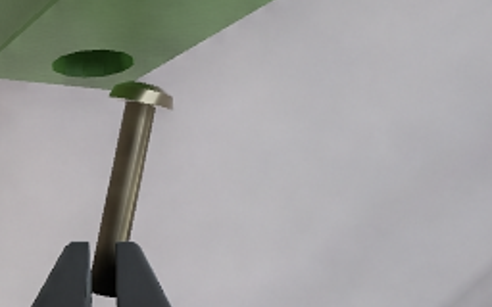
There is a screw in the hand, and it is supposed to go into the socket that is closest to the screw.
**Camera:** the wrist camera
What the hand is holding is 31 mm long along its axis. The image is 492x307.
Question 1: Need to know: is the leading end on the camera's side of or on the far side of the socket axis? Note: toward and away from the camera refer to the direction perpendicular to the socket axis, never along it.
camera's side
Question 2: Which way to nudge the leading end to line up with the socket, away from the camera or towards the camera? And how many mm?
2.6 mm away
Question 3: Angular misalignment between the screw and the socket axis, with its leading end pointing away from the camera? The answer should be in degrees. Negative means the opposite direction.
-13
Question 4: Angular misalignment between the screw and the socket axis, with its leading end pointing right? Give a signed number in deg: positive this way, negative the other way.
16
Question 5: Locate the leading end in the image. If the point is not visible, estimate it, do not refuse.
[144, 84]
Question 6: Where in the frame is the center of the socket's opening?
[93, 64]
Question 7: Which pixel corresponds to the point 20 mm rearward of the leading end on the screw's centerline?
[118, 216]
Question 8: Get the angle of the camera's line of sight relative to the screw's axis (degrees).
85
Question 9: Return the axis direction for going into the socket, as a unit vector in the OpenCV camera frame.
[-0.06, -0.92, 0.39]
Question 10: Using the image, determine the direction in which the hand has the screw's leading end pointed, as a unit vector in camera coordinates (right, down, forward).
[0.21, -0.96, 0.17]
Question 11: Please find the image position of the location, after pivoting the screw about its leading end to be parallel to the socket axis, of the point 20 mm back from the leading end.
[156, 218]
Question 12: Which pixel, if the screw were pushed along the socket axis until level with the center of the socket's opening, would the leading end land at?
[142, 55]
